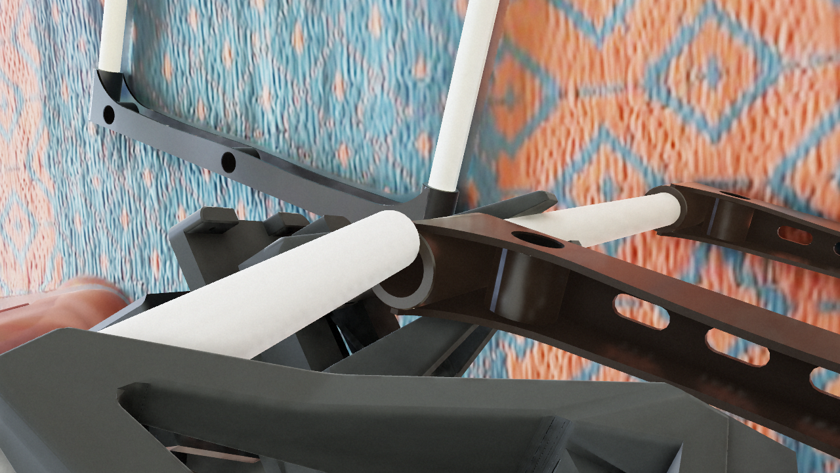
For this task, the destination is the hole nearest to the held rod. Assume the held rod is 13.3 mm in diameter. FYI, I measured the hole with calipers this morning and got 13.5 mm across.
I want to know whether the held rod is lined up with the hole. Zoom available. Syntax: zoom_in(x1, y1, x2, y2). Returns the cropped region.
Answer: zoom_in(170, 90, 430, 350)
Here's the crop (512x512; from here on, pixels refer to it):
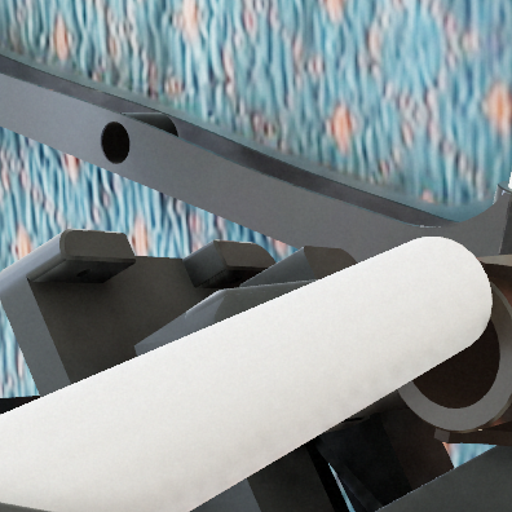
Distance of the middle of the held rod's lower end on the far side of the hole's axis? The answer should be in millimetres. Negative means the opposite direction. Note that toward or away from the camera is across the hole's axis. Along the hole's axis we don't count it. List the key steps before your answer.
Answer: Leading end at (437, 295), hole at (450, 349)
Gap along the axis ≈ 3.3 mm
Pushed straight in, it lands at (454, 292)
Its miss has a component of 14.4 px to the near side
Scale that way ≈ 7.11 px/mm
Offset = 14.4 / 7.11 = 2.0 mm
Answer: -2.0
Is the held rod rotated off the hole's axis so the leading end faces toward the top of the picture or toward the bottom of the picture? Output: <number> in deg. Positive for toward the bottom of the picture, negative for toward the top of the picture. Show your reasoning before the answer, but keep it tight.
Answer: Leading end at (437, 295)
50 mm back along its center line: (181, 424)
If it were straight, that would be at (96, 351)
The difference has a component of 87.0 px toward the bottom of the picture
At about 11.69 px/mm, that's 87.0 / 11.69 = 7.4 mm
Its tail end leans asin(7.4 / 50) = 9° that way, so its leading end points toward the top of the picture
Answer: -9
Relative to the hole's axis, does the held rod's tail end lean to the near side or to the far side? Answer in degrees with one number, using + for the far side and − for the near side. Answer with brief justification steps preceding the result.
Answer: If it were straight, the held rod would be seen about 37° from end-on
It's seen about 29° from end-on
Its tail end leans 37 - 29 = 8° to the near side, so its leading end points to the far side
Answer: -8
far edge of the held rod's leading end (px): (386, 306)
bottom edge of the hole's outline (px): (461, 408)
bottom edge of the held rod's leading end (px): (452, 352)
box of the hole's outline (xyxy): [403, 289, 499, 408]
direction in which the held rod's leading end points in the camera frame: [0.40, -0.21, 0.89]
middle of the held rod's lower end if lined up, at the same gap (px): (433, 353)
